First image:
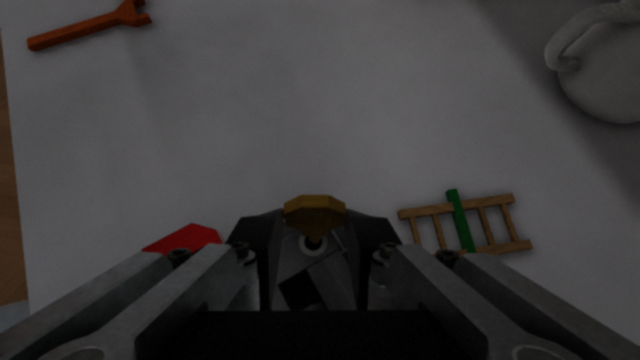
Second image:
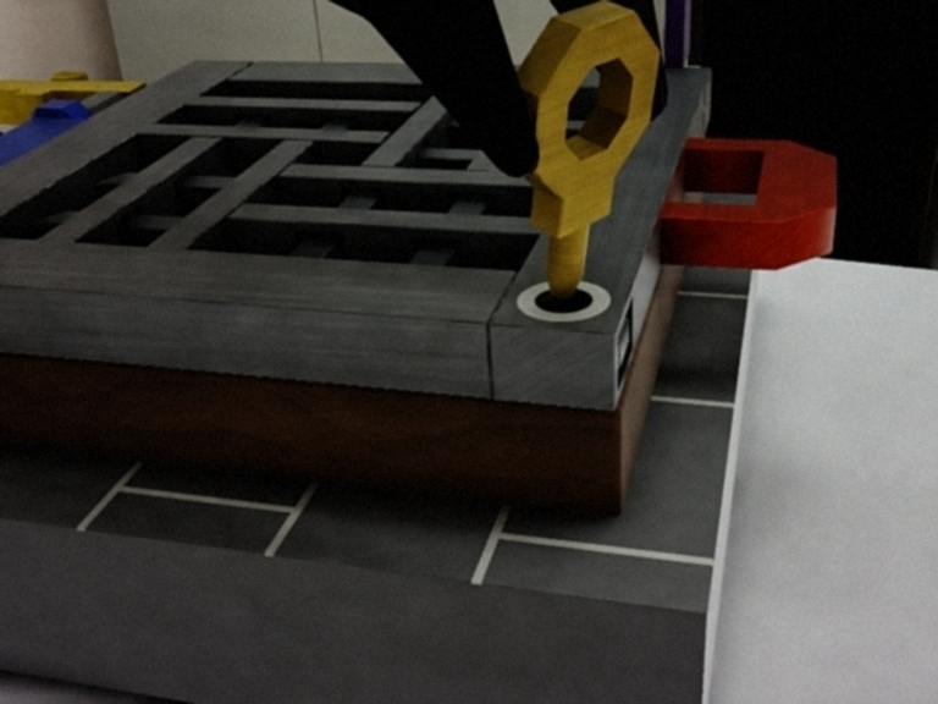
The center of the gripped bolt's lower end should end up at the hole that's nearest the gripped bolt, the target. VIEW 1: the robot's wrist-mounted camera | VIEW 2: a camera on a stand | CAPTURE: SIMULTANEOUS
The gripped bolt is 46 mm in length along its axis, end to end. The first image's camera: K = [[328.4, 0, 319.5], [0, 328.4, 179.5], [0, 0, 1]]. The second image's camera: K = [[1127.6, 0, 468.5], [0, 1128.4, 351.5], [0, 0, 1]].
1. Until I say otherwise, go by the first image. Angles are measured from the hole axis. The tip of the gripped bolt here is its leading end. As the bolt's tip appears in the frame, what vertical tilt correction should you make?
Tip tilted up
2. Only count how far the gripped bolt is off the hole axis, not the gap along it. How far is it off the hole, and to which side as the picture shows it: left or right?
0.8 mm to the right
